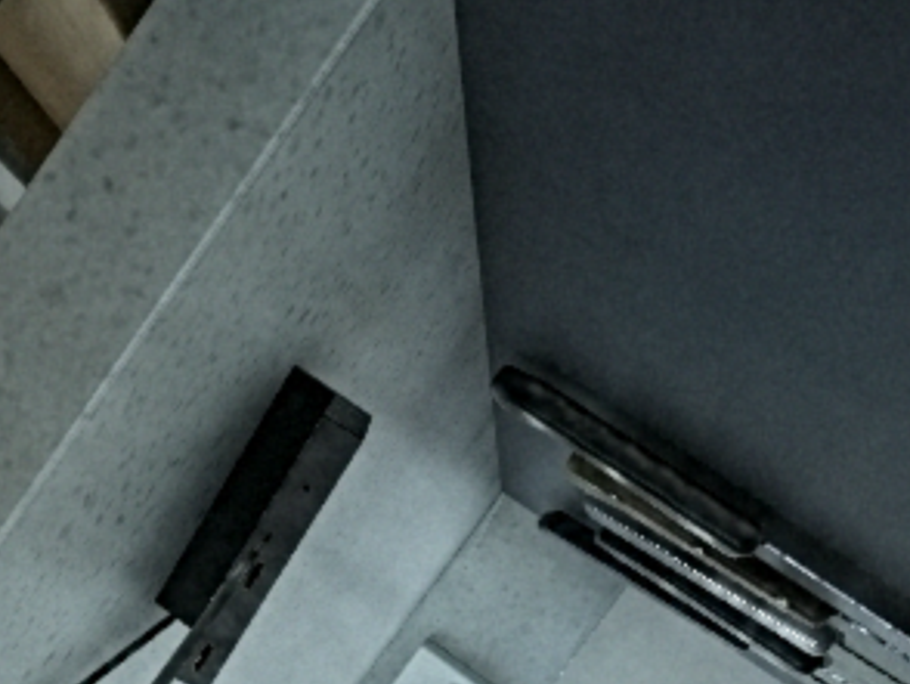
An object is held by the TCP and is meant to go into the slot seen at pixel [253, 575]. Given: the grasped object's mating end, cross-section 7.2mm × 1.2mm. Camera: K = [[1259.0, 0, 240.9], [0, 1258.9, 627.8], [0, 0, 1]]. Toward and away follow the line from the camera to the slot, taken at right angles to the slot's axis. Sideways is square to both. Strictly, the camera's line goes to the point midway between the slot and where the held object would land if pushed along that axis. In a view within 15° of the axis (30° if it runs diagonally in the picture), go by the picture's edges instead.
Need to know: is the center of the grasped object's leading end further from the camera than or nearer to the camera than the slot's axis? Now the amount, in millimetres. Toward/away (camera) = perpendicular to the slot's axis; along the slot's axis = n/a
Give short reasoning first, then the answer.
Leading end at [260, 542], slot at [253, 575]
Gap along the axis ≈ 6.5 mm
Pushed straight in, it lands at [264, 536]
Its miss has a component of 39.8 px nearer to the camera
Scale that way ≈ 4.0 px/mm
Offset = 39.8 / 4.0 = 10.0 mm
Final answer: 10.0 mm nearer

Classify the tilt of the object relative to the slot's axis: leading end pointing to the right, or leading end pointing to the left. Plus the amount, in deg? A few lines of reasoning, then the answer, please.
Leading end at [260, 542]
50 mm back along its center line: [218, 603]
If it were straight, that would be at [225, 606]
The difference has a component of 7.6 px to the left
At about 5.1 px/mm, that's 7.6 / 5.1 = 1.5 mm
Its rear end leans asin(1.5 / 50) = 2° that way, so its leading end points to the right
Final answer: 2° right

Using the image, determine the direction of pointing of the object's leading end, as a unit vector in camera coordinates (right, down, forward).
[0.18, -0.30, 0.94]

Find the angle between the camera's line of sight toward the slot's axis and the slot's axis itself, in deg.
18

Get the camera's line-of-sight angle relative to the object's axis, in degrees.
17

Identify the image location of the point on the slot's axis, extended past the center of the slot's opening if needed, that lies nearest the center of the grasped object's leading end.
[249, 582]
